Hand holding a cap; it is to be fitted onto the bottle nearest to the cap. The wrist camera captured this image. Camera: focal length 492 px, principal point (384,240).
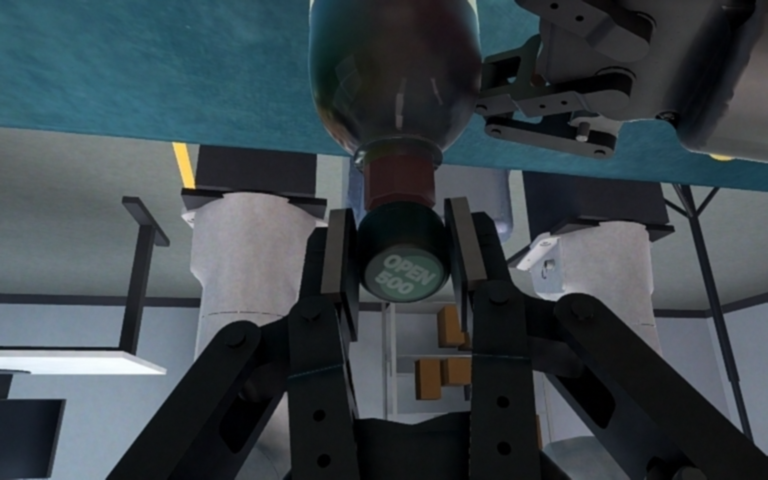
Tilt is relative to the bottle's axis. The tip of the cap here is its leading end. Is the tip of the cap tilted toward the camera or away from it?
away

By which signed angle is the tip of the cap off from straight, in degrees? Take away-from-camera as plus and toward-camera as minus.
+26.9°

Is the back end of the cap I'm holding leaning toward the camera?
Yes.

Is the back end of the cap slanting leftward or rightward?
It slants rightward.
